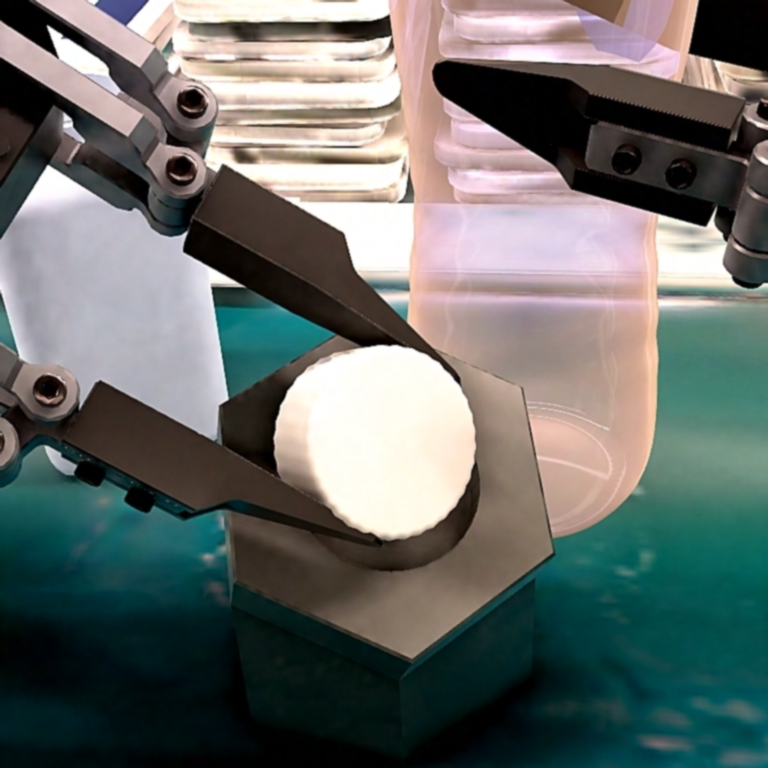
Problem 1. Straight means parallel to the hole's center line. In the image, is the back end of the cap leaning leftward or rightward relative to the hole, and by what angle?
Rightward, 27°

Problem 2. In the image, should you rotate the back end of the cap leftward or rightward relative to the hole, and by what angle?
Leftward, 27°

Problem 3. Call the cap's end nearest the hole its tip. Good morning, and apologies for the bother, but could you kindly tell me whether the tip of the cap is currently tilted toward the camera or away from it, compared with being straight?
Away

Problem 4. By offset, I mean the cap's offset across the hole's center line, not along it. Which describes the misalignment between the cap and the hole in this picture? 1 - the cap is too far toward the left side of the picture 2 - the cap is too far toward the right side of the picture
1

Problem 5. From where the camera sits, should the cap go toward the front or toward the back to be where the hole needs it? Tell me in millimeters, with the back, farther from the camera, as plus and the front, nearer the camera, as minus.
-1 mm

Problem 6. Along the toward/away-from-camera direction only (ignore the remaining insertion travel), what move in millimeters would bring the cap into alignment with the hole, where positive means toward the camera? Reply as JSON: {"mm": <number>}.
{"mm": 1}

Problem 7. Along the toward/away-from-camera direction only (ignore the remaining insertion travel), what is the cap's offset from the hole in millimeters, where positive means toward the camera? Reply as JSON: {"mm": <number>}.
{"mm": -1}
